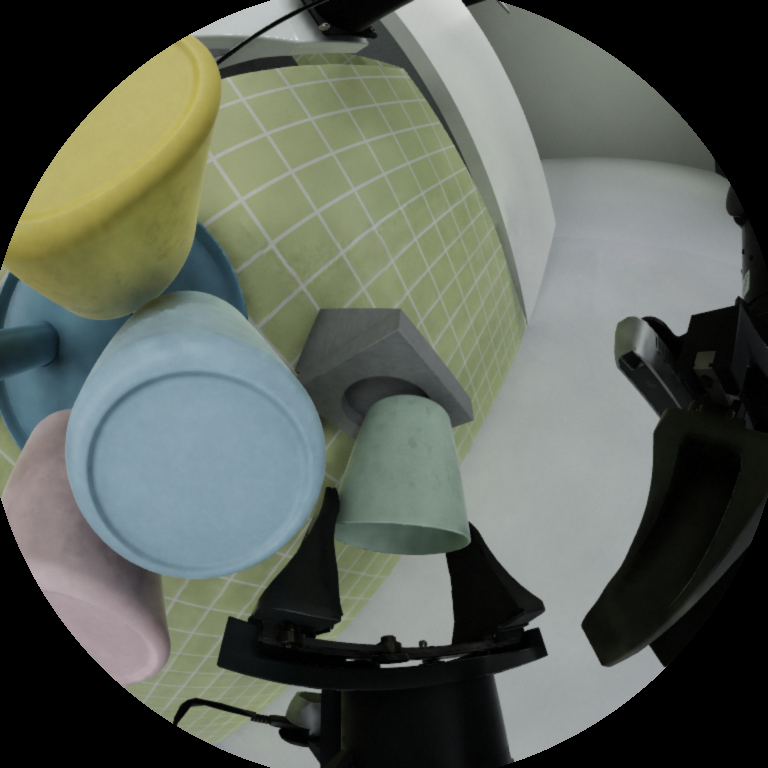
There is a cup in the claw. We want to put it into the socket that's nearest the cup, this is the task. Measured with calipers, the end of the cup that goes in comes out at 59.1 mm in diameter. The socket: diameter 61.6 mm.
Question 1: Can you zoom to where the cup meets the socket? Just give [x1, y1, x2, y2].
[280, 340, 570, 630]
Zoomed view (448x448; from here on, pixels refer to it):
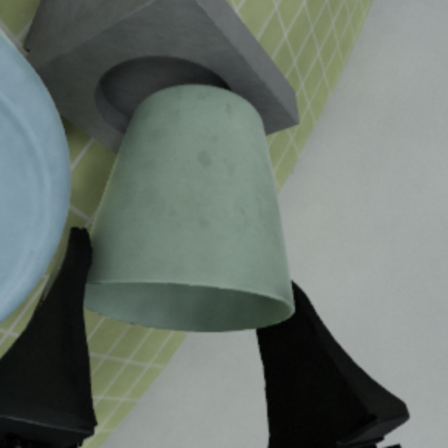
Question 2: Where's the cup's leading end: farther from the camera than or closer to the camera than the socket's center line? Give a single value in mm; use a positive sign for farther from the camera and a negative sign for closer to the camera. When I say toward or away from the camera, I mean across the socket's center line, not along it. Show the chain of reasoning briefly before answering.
Leading end at [197, 123], socket at [164, 106]
Gap along the axis ≈ 3.6 mm
Pushed straight in, it lands at [197, 117]
Its miss has a component of 7.7 px farther from the camera
Scale that way ≈ 1.4 px/mm
Offset = 7.7 / 1.4 = 5.5 mm
Answer: 5.5
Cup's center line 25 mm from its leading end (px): [193, 172]
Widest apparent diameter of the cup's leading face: 123 px
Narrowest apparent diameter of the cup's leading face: 75 px
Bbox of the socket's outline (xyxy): [94, 56, 235, 146]
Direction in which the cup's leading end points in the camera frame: [0.11, -0.71, 0.70]
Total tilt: 1°
